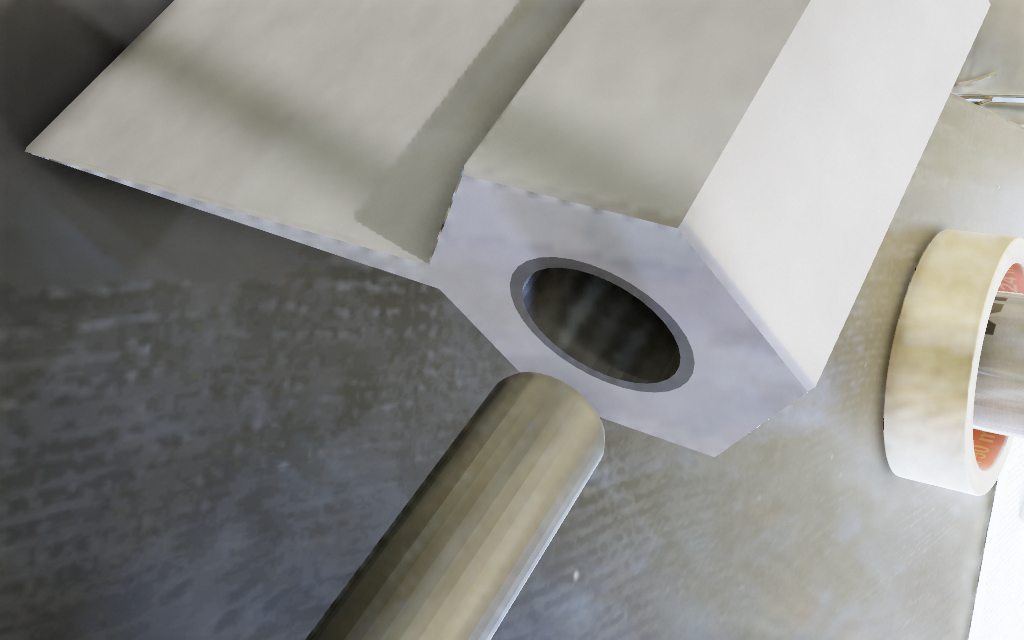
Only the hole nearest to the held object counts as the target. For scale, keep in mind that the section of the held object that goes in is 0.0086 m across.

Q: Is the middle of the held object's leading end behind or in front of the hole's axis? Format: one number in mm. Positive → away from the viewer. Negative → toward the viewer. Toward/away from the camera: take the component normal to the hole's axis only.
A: -3.9
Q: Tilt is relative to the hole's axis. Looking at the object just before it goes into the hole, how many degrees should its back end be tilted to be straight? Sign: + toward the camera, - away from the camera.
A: -13.3°
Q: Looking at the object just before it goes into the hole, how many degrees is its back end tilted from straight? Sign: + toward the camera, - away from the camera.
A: +13.3°
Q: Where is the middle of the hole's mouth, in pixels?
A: (599, 327)
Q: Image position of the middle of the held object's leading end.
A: (552, 414)
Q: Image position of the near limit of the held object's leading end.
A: (574, 380)
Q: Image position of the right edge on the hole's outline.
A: (676, 372)
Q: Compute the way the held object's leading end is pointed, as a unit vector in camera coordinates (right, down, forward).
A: [0.47, -0.61, 0.64]
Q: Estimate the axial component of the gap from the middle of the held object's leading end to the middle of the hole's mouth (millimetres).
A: 9.8
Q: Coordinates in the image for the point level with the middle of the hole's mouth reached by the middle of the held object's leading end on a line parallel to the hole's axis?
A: (616, 307)
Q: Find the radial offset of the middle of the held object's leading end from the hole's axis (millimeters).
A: 3.9
